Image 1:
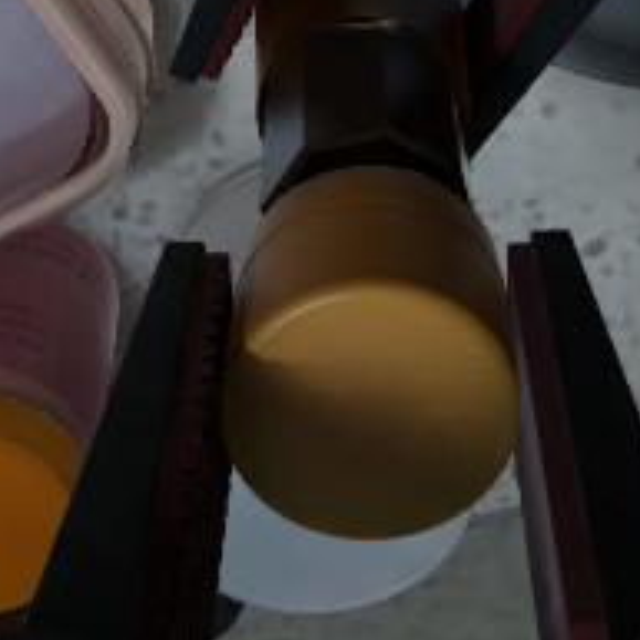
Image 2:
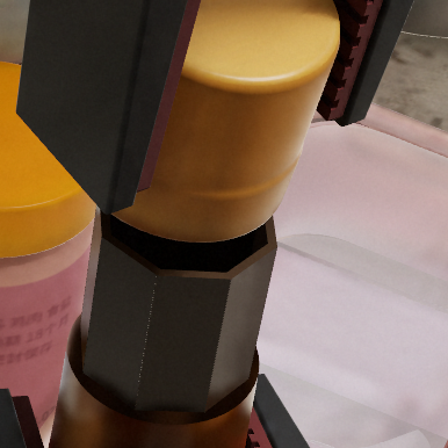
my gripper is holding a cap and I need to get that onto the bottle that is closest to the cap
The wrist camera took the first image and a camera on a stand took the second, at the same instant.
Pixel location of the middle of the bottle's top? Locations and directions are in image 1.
(369, 223)

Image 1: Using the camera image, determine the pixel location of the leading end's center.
(370, 282)

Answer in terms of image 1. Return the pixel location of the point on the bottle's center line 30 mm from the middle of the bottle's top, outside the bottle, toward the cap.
(376, 363)

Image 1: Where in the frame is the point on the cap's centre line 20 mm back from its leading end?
(371, 363)

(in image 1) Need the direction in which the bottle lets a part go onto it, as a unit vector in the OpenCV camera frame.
[-0.07, -0.51, 0.86]

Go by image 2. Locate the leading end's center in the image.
(178, 162)

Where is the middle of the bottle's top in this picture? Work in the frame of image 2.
(187, 216)

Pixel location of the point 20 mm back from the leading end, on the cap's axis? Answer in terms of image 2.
(207, 64)

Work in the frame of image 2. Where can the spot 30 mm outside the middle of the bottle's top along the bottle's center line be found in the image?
(215, 58)

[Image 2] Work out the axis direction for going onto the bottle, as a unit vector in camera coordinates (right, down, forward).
[-0.22, 0.71, 0.67]

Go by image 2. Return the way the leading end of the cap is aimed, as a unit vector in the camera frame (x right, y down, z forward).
[-0.31, 0.64, 0.70]

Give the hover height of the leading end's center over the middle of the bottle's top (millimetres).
7.4

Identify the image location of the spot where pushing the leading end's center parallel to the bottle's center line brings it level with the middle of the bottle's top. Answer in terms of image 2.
(172, 200)

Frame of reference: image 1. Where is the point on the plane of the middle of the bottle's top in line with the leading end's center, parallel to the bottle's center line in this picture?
(369, 250)

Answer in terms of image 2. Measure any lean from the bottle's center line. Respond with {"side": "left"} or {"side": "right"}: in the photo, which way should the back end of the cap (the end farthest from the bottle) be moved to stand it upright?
{"side": "left"}

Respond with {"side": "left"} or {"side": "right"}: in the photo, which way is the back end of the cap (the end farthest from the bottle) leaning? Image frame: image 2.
{"side": "right"}

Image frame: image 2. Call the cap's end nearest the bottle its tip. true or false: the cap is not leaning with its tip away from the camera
false

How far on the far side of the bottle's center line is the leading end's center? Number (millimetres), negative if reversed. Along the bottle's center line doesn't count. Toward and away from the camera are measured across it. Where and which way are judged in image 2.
3.1

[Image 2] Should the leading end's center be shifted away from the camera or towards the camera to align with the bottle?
towards

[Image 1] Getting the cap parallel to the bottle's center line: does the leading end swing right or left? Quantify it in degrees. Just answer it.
1° left

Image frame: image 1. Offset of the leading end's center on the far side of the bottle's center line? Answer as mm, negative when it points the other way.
4.1

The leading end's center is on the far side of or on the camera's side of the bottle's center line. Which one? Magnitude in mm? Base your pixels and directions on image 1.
4.1 mm to the far side
